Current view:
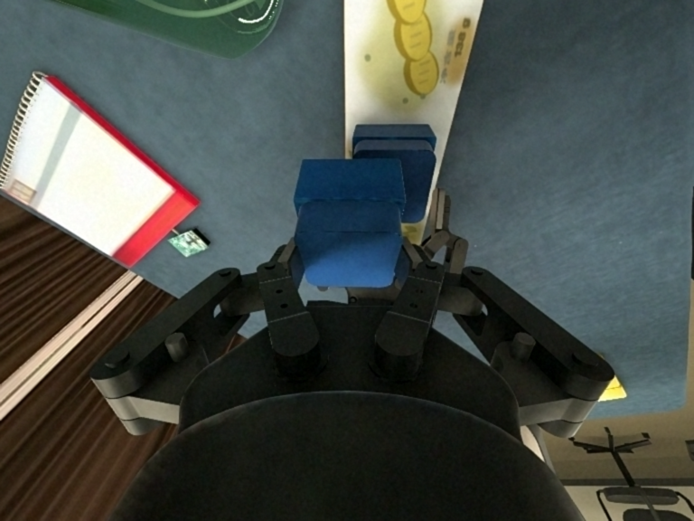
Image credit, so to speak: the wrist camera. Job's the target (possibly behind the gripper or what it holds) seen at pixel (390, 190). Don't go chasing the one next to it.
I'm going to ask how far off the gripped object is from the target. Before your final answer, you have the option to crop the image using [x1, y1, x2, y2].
[220, 110, 510, 400]
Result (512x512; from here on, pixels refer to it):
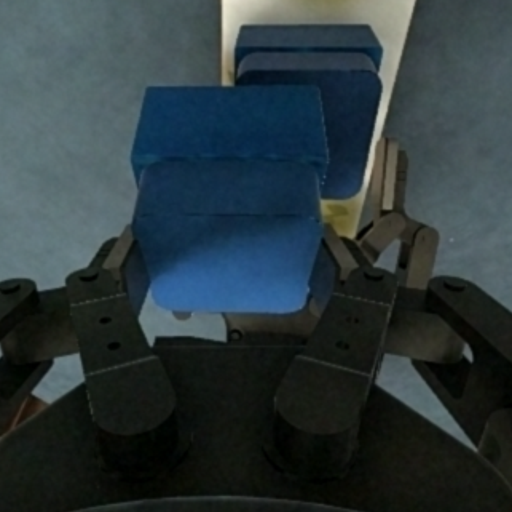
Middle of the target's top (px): [302, 140]
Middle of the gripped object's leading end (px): [232, 154]
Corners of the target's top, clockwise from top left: [232, 68], [387, 69], [359, 201], [234, 197]
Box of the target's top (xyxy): [232, 68, 387, 201]
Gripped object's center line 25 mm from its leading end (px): [230, 197]
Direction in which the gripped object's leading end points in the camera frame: [0.03, -0.83, 0.56]
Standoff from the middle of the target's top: 10.8 mm
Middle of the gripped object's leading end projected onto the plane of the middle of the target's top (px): [234, 142]
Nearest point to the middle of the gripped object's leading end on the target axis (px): [302, 152]
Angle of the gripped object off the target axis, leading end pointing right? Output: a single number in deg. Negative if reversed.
-4
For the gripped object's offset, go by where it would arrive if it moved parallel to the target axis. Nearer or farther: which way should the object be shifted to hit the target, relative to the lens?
Nearer
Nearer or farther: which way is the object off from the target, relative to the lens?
Farther
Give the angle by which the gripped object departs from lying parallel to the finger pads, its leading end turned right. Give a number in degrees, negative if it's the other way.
+2
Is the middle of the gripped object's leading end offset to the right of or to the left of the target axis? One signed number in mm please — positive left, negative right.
+29.4
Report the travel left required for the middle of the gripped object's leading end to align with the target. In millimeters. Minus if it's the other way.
-29.4
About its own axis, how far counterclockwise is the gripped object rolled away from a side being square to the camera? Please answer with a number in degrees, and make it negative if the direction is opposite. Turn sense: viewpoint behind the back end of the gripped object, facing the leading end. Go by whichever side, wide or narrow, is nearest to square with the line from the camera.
+2
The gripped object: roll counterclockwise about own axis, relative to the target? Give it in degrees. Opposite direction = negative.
-1
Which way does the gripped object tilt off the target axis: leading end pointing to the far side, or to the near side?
Near side
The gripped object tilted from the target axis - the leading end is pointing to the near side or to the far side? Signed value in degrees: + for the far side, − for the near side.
-14
